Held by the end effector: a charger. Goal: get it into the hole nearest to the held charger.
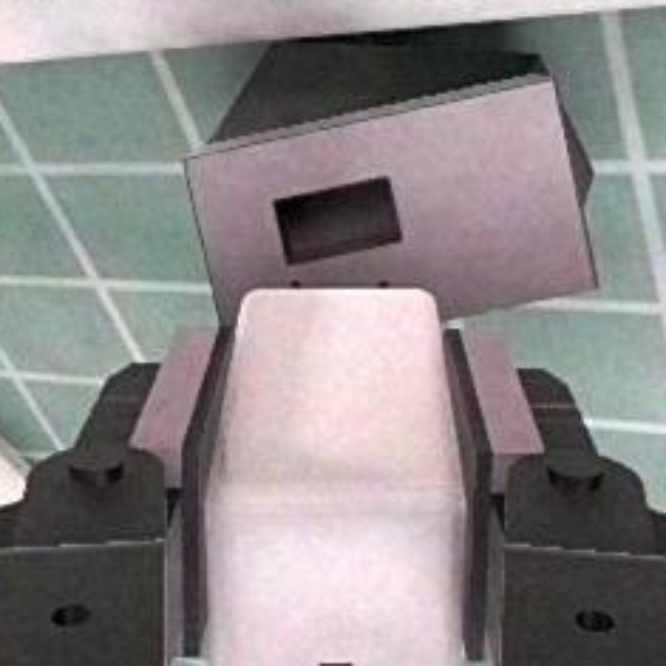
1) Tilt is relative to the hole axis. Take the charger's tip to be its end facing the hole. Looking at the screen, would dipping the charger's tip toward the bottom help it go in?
Yes

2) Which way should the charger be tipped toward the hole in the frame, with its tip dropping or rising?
dropping

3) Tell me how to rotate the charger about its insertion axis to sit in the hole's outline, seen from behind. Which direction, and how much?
Counterclockwise, 12.5 degrees

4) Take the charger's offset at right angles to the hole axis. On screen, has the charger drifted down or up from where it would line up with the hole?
Down

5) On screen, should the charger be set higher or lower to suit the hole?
higher

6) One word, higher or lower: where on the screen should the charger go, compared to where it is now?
higher
